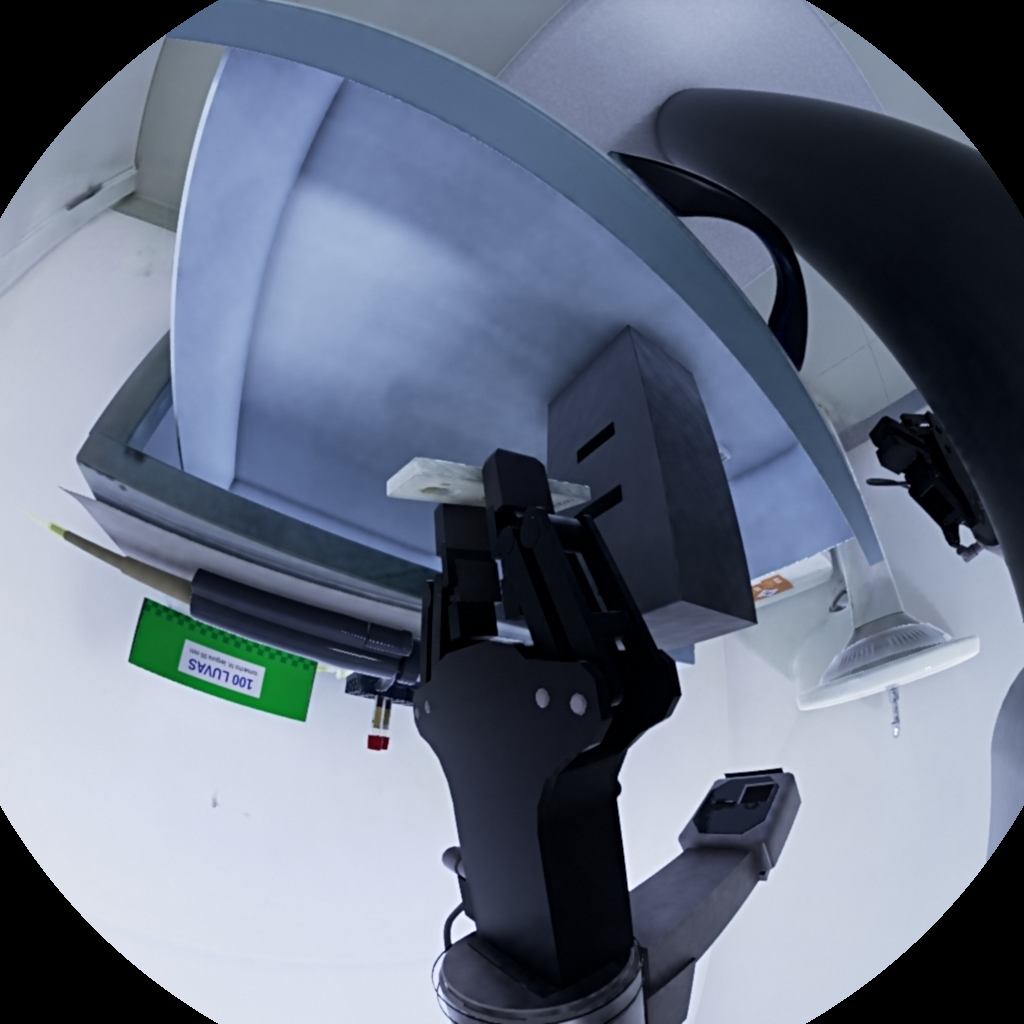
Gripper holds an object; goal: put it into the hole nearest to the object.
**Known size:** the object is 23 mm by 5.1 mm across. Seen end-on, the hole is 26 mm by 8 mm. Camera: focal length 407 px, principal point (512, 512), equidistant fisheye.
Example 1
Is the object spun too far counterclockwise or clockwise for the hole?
Clockwise
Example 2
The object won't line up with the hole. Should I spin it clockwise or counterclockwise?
Spin it 11° counterclockwise.
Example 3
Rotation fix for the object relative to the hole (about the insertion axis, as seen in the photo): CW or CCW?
CCW
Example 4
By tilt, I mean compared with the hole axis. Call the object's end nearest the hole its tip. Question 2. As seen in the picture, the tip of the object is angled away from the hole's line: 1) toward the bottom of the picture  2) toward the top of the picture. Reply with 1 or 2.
2
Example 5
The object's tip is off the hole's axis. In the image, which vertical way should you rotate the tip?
Down
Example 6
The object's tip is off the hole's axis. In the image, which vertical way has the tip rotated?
Up
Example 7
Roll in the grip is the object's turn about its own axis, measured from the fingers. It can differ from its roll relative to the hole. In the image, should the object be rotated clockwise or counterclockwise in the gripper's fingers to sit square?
counterclockwise
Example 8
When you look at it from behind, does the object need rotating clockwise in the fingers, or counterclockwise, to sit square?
counterclockwise
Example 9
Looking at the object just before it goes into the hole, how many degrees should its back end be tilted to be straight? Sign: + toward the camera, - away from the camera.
-15°
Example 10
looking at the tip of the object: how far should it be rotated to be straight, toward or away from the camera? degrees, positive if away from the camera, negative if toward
-15°
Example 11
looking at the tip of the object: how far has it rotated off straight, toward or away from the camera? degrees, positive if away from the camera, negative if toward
+15°
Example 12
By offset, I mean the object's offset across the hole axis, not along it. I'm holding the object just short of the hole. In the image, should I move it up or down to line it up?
up
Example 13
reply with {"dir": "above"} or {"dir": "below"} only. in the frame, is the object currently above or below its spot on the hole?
{"dir": "below"}
